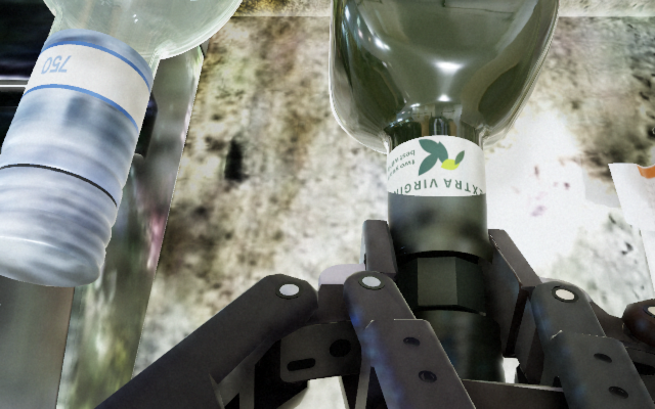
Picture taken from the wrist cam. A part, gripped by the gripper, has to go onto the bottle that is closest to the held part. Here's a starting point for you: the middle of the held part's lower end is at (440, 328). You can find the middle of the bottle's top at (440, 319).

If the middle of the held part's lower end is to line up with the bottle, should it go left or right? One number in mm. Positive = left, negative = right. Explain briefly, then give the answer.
Leading end at (440, 328), bottle at (440, 319)
Gap along the axis ≈ 3.4 mm
Pushed straight on, it lands at (439, 315)
Its miss has a component of 0.6 px left
Scale that way ≈ 3.73 px/mm
Offset = 0.6 / 3.73 = 0.2 mm
Answer: -0.2

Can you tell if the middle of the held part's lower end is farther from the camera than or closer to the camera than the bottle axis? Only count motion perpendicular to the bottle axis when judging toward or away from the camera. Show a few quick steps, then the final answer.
Leading end at (440, 328), bottle at (440, 319)
Gap along the axis ≈ 3.4 mm
Pushed straight on, it lands at (439, 315)
Its miss has a component of 3.5 px closer to the camera
Scale that way ≈ 1.13 px/mm
Offset = 3.5 / 1.13 = 3.1 mm
Answer: closer

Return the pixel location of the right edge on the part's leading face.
(500, 328)

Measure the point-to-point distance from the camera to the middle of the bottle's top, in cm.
16.0 cm

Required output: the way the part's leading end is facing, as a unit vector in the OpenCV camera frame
[0.06, -0.88, 0.48]
